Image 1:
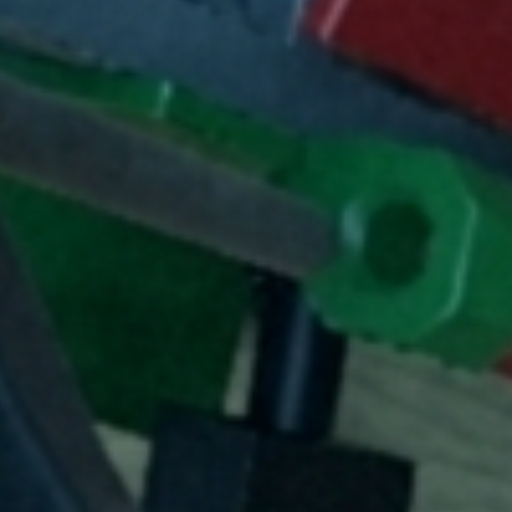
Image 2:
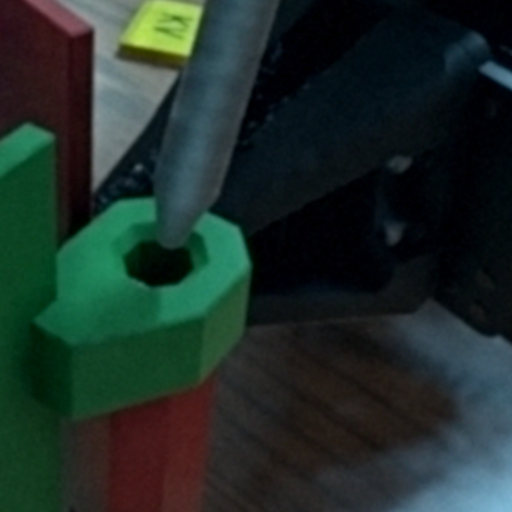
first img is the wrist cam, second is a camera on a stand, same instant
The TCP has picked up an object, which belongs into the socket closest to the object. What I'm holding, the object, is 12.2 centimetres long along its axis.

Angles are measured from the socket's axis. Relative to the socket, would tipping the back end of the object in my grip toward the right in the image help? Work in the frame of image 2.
No
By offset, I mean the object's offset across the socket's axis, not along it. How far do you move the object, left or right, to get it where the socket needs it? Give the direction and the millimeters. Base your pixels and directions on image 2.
1 mm left
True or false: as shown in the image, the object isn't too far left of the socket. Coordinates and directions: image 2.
True
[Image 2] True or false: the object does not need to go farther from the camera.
False
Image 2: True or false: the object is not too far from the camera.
True
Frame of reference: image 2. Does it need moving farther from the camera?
Yes.
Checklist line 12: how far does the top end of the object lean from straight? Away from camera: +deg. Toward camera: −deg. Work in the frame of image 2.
14°
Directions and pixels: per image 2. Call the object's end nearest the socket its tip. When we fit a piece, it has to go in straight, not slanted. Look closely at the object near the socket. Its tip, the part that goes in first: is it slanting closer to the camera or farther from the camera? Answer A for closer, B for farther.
A
